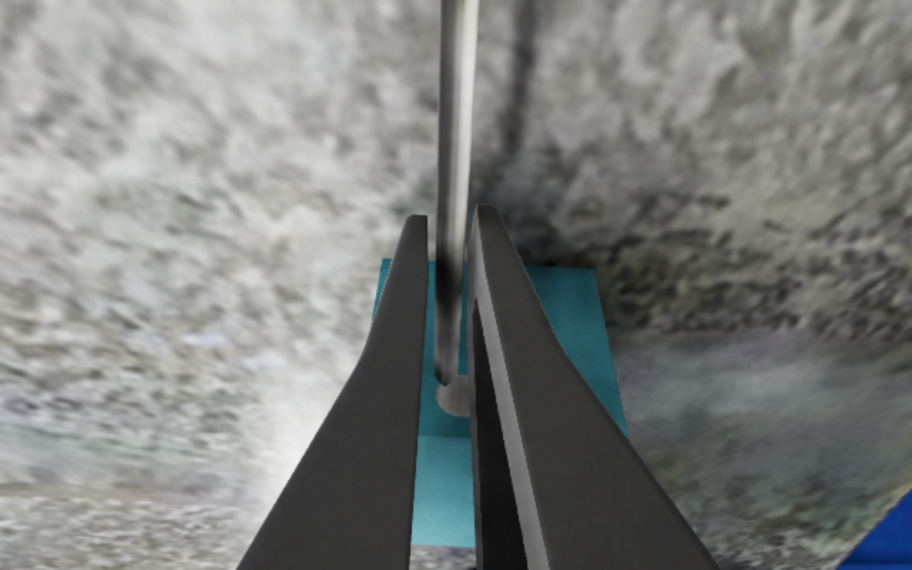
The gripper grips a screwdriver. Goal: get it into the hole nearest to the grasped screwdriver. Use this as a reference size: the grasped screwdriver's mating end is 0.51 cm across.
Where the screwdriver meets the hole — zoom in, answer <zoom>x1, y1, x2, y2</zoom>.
<zoom>390, 290, 550, 450</zoom>
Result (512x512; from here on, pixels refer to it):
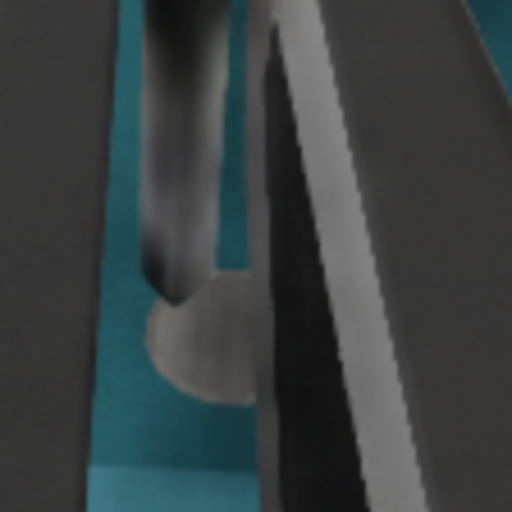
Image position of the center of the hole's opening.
(230, 335)
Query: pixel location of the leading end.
(175, 301)
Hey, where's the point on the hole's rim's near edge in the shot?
(227, 396)
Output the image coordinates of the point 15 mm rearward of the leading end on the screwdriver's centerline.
(180, 172)
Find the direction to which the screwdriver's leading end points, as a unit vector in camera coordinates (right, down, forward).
[-0.03, 0.66, 0.75]
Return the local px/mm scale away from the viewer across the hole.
11.2
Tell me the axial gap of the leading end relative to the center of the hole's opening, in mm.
5.2
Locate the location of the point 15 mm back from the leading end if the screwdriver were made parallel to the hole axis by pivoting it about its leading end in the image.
(183, 148)
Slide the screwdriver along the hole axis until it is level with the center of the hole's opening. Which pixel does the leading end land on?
(172, 349)
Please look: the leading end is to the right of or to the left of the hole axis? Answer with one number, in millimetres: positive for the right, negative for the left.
-4.0
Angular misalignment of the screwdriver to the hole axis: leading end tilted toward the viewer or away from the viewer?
away
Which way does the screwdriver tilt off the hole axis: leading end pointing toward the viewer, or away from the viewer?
away
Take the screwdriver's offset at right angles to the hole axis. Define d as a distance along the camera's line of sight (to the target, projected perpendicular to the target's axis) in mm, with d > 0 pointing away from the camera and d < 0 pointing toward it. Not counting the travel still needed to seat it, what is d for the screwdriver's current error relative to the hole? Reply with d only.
-1.6
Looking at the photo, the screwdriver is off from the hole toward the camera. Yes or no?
Yes
